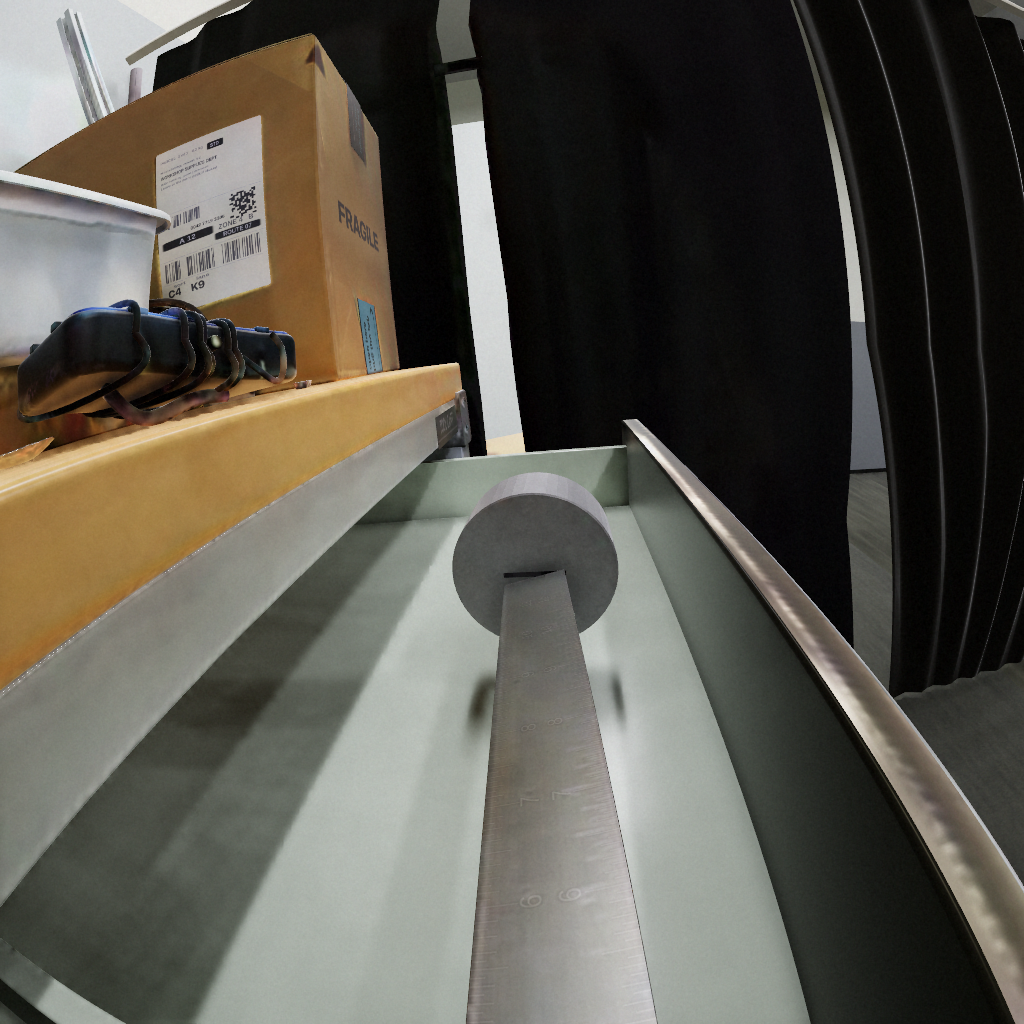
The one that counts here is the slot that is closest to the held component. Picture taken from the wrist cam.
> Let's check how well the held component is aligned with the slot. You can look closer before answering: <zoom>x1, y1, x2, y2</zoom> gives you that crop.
<zoom>400, 510, 650, 760</zoom>
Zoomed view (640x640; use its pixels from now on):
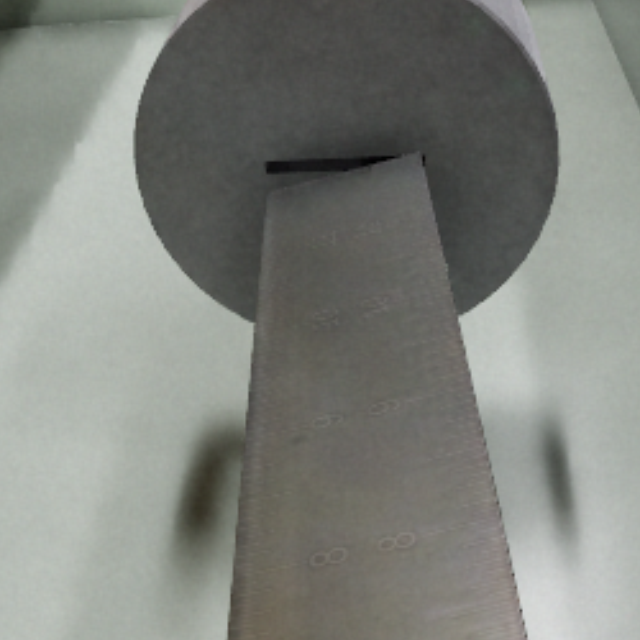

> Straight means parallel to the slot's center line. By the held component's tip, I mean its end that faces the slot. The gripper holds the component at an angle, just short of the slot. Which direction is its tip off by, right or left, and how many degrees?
Left, 4 degrees

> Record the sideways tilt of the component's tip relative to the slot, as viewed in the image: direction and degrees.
Left, 4°

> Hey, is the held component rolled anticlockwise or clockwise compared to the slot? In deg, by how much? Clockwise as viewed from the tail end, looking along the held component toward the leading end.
Anticlockwise, 11°

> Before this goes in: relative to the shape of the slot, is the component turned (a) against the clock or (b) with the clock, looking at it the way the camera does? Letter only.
a

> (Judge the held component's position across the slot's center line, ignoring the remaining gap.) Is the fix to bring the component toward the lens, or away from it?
Away from the lens, 2.1 mm.

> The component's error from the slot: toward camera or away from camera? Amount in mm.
Toward camera, 2.1 mm.

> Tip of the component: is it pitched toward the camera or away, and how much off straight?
Away, 5°

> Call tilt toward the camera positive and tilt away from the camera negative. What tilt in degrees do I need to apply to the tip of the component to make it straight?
+5°

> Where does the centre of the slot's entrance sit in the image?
(344, 164)

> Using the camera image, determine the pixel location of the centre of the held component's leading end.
(343, 175)

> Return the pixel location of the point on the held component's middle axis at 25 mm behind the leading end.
(347, 235)

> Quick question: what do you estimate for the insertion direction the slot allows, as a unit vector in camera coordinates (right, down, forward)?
[0.09, -0.31, 0.95]

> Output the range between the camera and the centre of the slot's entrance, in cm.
22.9 cm

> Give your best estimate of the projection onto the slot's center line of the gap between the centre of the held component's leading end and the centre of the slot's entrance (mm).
8.7 mm

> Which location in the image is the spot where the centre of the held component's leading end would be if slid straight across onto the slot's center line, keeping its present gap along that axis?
(342, 186)

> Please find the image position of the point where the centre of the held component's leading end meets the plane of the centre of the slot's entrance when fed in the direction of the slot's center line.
(346, 153)

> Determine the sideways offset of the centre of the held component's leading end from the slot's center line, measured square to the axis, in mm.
2.1 mm

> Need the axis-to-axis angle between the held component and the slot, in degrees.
6°
